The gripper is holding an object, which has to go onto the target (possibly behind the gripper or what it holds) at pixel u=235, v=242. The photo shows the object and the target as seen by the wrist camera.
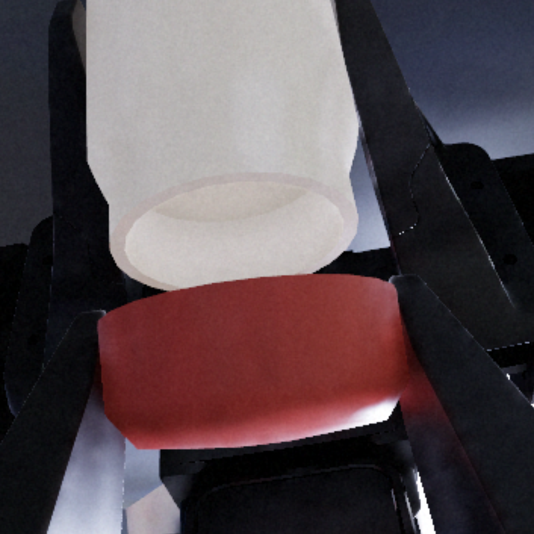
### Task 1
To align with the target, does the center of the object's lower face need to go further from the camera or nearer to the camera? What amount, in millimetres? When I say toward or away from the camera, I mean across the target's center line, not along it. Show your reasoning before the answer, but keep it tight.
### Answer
Leading end at (247, 315), target at (235, 242)
Gap along the axis ≈ 8.0 mm
Pushed straight on, it lands at (241, 263)
Its miss has a component of 21.6 px further from the camera
Scale that way ≈ 3.25 px/mm
Offset = 21.6 / 3.25 = 6.6 mm
Answer: Nearer, 6.6 mm

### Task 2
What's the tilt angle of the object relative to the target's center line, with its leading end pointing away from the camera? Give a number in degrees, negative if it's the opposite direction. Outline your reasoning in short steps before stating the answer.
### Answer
Leading end at (247, 315)
10 mm back along its center line: (256, 385)
If it were straight, that would be at (256, 383)
The difference has a component of 4.0 px further from the camera
At about 2.1 px/mm, that's 4.0 / 2.1 = 1.9 mm
Its back end leans asin(1.9 / 10) = 11° that way, so its leading end points nearer to the camera
Answer: -11
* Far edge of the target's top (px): (241, 293)
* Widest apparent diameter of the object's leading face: 302 px
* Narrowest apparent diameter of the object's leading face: 60 px
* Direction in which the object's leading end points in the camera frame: [-0.12, -0.96, 0.26]
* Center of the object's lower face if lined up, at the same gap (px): (241, 296)
